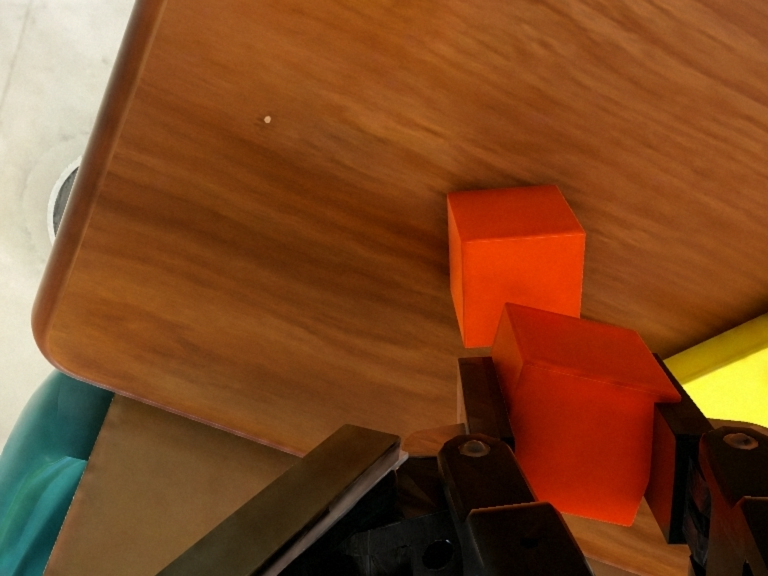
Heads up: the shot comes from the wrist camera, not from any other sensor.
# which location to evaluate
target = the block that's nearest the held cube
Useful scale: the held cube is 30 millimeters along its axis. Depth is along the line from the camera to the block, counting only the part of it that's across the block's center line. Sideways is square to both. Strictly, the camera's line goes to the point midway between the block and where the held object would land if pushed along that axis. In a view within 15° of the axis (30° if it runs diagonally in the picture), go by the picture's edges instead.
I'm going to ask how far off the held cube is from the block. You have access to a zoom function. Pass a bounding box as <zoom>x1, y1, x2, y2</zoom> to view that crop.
<zoom>340, 140, 750, 550</zoom>
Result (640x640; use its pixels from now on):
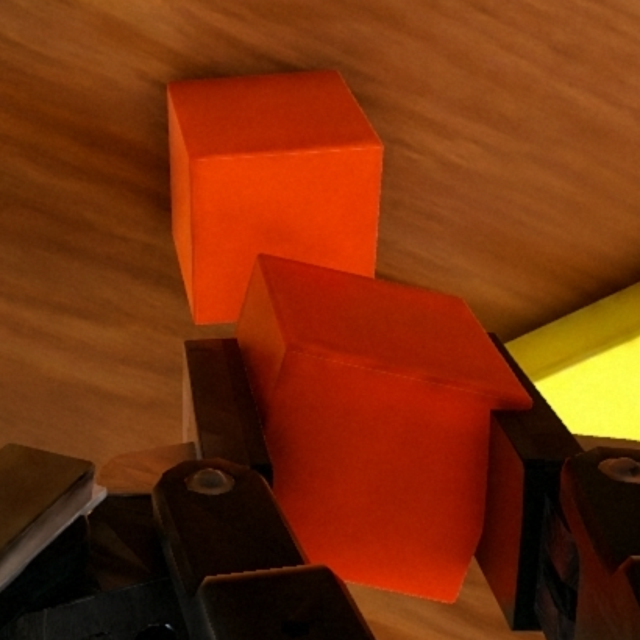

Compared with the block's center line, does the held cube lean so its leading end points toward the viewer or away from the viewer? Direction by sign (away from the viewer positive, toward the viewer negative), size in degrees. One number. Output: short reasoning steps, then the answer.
If it were straight, the held cube would be seen about 38° from end-on
It's seen about 28° from end-on
Its rear end leans 38 - 28 = 10° toward the viewer, so its leading end points away from the viewer
Answer: 10

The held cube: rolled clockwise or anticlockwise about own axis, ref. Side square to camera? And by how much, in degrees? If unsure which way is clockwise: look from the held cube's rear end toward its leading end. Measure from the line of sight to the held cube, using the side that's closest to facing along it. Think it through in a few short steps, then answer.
Across its leading end, its midline runs from (229, 344) to (431, 388)
Square to the camera, that would run from (231, 401) to (432, 330)
So it's rolled about 35° clockwise
Answer: Clockwise, 35°

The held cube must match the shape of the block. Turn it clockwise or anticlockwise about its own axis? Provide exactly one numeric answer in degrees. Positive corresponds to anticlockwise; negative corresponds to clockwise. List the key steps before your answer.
Across its leading end, its midline runs from (229, 344) to (431, 388)
Matched to the block, that would run from (225, 371) to (437, 361)
So it's rolled about 17° clockwise
Answer: 17

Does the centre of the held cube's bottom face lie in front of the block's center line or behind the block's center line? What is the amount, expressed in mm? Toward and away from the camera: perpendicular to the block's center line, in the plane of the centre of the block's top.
Behind, 8.2 mm

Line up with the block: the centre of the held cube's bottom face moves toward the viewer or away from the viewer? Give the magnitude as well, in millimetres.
Toward, 8.2 mm

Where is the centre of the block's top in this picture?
(285, 238)

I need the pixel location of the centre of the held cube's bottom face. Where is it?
(330, 366)

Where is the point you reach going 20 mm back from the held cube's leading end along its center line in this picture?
(358, 437)

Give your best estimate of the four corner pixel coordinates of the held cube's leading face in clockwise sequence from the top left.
(257, 250), (465, 296), (399, 475), (202, 433)

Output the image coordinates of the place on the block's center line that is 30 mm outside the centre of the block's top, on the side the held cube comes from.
(329, 349)

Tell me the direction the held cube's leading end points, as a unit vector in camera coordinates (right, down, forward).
[0.03, -0.34, 0.94]

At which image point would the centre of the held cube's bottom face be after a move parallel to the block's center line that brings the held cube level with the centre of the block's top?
(297, 281)
